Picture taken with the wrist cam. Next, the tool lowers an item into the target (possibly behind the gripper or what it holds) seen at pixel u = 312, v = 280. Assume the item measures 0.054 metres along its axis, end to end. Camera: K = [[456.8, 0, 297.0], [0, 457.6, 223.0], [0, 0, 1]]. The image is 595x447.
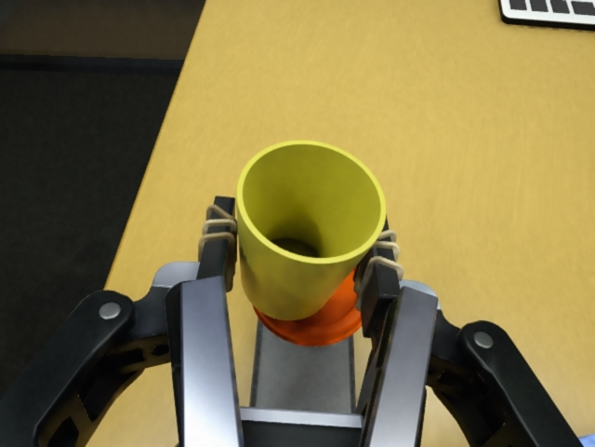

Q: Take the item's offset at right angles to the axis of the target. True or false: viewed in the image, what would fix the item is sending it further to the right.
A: True

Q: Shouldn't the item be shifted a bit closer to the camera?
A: No

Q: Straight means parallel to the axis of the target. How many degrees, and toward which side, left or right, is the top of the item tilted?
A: 9.7 degrees, right

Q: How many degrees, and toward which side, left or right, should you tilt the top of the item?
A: 9.7 degrees, left

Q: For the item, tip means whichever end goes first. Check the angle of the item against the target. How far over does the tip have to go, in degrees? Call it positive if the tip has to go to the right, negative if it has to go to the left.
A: +9.7°

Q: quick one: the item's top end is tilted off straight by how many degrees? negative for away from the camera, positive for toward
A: +2.4°

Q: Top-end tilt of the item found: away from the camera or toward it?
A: The top end is tilted 2.4° toward the camera.

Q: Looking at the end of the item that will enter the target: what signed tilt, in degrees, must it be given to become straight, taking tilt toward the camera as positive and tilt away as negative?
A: 2.4°
